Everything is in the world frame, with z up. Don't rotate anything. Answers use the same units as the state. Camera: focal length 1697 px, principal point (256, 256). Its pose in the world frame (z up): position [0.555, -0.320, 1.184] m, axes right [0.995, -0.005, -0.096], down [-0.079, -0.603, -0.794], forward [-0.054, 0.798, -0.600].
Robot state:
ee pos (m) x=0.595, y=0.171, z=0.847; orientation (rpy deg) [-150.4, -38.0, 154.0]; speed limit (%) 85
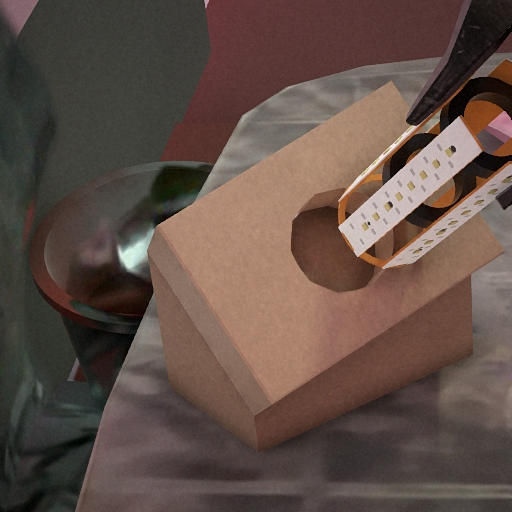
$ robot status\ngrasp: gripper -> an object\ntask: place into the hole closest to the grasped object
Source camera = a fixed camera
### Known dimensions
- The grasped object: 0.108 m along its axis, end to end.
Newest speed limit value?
85%
